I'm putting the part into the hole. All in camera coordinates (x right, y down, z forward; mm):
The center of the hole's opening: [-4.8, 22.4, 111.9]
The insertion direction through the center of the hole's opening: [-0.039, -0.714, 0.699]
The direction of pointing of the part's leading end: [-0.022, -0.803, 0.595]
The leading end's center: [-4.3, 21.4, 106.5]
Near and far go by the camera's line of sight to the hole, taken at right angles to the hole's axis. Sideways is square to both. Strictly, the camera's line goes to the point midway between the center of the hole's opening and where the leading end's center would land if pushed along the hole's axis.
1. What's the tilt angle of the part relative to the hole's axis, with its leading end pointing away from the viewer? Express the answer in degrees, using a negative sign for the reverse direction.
-7.9

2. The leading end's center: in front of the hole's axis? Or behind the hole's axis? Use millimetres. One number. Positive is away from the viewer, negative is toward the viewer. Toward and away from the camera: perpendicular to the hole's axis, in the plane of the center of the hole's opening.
-4.6

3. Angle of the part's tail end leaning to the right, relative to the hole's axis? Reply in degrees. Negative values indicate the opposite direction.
-0.8
